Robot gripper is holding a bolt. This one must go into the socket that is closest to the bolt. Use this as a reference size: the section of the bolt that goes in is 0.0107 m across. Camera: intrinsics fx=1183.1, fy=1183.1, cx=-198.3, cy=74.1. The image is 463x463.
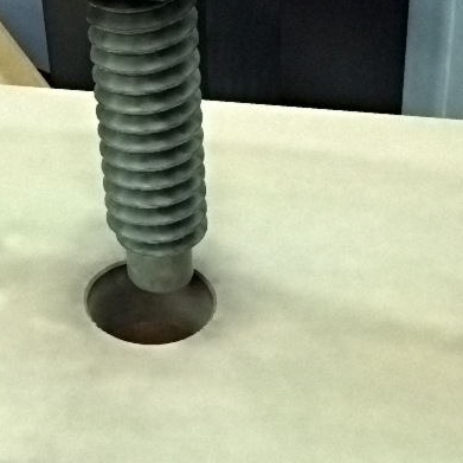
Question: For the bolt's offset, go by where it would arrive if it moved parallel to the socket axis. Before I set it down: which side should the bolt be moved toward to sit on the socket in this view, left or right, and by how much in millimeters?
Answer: Left, 1.4 millimeters
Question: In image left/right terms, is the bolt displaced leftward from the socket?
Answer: No
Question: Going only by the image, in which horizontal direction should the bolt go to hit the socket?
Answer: Leftward
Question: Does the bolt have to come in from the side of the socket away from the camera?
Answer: Yes
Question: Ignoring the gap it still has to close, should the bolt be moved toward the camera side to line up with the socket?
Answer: Yes
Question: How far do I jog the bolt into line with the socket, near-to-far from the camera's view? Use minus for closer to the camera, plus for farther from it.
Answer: -3.8 mm
